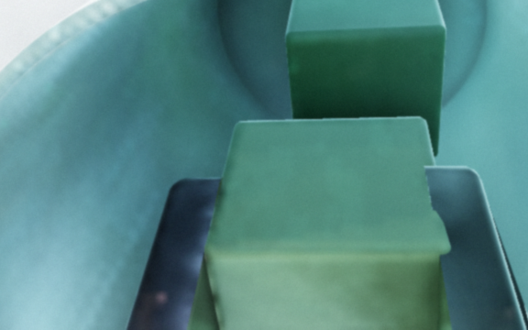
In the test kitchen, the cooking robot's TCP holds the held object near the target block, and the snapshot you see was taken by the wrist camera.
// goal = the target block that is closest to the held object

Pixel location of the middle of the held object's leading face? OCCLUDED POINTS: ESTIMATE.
(331, 190)
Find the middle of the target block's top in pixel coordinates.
(365, 101)
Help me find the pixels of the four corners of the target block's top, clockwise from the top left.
(283, 34), (448, 27), (439, 161), (295, 164)
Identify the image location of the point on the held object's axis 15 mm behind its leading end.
(330, 266)
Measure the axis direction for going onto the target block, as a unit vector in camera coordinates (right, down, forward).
[0.10, -0.56, 0.82]
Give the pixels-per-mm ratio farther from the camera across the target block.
5.2
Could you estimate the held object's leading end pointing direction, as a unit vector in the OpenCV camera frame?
[0.09, -0.57, 0.82]
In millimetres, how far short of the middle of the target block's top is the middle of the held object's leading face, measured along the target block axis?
21.0 mm
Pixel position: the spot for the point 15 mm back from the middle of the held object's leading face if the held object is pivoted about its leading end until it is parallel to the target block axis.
(328, 265)
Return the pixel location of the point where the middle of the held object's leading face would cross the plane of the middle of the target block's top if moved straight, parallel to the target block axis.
(334, 114)
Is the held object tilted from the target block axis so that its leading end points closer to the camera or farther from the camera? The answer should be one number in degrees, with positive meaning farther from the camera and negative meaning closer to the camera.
-1
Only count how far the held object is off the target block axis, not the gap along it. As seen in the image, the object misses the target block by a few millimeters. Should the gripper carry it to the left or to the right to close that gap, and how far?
To the right, 5.1 mm
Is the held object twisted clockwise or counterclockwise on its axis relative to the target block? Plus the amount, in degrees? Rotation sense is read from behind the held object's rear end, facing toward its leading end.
0°
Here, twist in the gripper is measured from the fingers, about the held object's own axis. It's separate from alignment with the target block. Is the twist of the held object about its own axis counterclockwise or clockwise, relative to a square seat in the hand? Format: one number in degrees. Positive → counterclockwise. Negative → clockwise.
0
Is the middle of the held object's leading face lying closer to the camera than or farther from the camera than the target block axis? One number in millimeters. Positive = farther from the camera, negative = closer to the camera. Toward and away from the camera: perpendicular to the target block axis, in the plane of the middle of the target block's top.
2.5
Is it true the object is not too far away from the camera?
No
